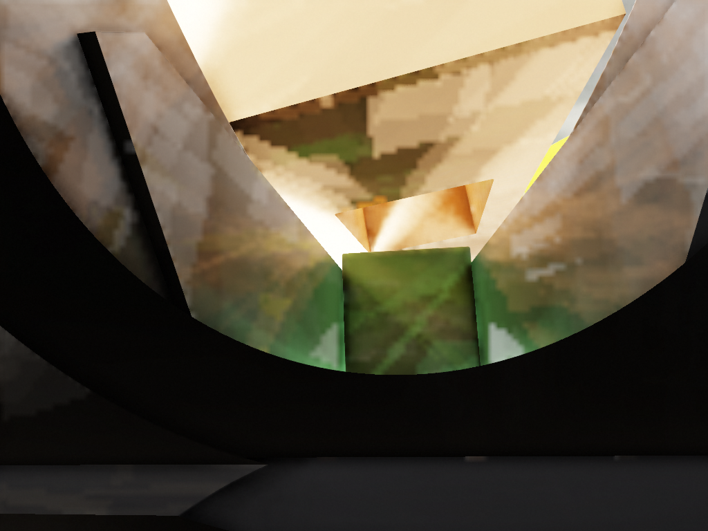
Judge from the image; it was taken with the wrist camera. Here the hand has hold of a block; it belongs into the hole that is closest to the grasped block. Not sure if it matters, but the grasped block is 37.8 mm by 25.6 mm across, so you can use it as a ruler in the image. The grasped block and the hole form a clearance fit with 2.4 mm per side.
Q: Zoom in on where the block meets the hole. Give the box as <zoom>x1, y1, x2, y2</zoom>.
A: <zoom>210, 90, 600, 480</zoom>
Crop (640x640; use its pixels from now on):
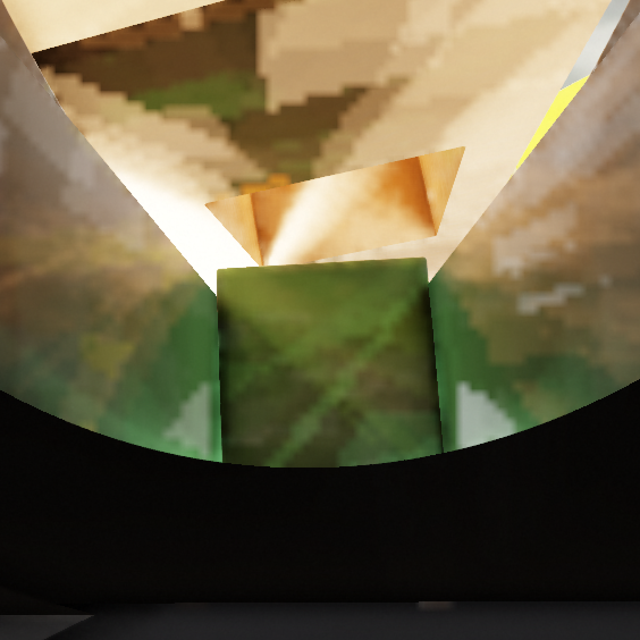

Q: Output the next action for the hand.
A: Swing the block's rear end 7° right, pivoting on its leading end. Twist it 6° counterclockwise, as seen from its rear end. Shift the block 5 mm right and 4 mm toward the camera. Then guide it straight in.
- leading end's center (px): (318, 287)
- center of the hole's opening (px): (340, 222)
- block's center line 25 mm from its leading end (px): (328, 460)
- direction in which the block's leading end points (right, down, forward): [-0.04, -0.98, 0.17]
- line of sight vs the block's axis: 81°
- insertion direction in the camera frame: [-0.16, -0.97, 0.20]

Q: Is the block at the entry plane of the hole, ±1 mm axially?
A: no
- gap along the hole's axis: 8 mm
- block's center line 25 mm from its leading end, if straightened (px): (350, 458)
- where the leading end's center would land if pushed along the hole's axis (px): (308, 235)
